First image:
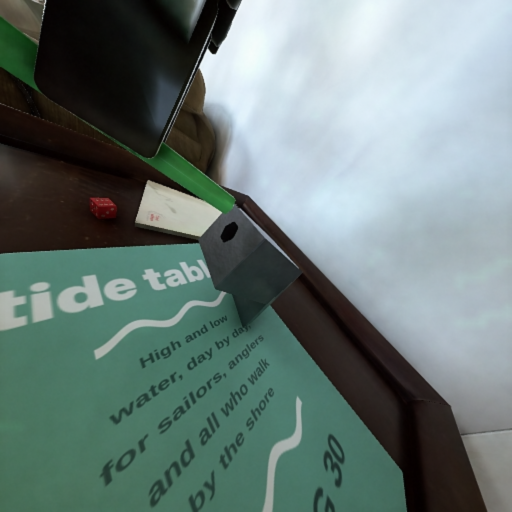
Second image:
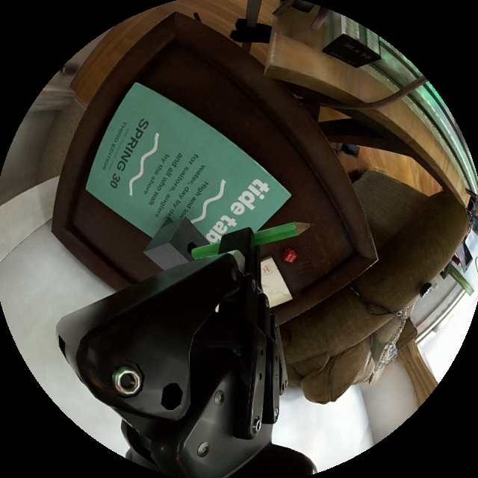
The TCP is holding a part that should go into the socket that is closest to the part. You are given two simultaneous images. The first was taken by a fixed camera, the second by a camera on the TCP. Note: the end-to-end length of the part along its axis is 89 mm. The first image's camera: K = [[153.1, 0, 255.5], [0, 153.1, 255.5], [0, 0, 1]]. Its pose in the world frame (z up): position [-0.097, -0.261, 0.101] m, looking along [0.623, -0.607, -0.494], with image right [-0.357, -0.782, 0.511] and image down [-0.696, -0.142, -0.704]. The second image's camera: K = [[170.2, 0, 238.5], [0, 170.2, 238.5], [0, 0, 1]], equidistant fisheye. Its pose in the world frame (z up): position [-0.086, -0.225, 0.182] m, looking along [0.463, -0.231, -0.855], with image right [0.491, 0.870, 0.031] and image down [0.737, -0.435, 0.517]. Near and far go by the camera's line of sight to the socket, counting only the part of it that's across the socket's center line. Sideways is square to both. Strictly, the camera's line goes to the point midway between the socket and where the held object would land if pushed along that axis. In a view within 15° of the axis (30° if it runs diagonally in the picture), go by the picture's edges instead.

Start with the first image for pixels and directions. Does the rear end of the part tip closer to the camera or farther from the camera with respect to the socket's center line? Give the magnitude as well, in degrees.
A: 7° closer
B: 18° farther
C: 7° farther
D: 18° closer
C
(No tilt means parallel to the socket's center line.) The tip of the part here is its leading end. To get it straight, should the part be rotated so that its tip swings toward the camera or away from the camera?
Away from the camera
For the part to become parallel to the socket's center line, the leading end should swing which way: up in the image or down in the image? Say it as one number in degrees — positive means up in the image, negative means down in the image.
-6
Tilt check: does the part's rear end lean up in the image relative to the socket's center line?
No
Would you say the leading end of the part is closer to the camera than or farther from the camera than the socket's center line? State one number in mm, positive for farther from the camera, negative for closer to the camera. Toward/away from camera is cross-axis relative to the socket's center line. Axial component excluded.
-4.6
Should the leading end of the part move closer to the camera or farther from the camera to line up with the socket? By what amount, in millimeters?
Farther, 4.6 mm
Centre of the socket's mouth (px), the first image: (229, 231)
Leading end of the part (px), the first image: (229, 205)
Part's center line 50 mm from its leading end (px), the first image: (63, 86)
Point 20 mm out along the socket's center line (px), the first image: (196, 208)
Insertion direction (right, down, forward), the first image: [0.56, 0.39, 0.73]
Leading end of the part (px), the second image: (194, 254)
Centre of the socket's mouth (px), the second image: (192, 248)
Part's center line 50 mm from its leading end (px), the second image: (255, 238)
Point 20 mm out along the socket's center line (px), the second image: (209, 244)
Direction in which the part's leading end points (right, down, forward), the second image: [-0.90, 0.23, 0.36]
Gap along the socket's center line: 11.4 mm
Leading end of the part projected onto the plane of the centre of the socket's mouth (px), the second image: (185, 256)
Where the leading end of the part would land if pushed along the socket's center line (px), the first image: (245, 219)
